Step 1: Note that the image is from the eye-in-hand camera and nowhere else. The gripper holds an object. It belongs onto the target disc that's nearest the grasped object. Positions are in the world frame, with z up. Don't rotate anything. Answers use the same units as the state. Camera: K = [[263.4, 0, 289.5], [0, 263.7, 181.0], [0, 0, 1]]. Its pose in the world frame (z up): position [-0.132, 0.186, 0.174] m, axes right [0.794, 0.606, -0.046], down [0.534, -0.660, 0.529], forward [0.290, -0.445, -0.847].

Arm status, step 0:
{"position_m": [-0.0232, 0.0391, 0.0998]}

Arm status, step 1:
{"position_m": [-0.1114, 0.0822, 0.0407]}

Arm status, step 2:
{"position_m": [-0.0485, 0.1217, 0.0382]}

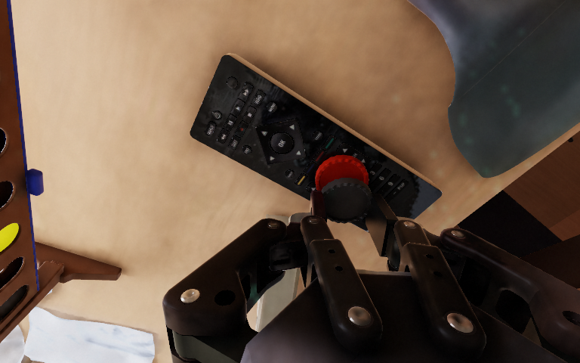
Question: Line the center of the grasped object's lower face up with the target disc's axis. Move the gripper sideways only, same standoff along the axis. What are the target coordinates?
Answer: [-0.0555, 0.1276, 0.0382]

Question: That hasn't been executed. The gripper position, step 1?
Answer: [-0.1114, 0.0822, 0.0407]
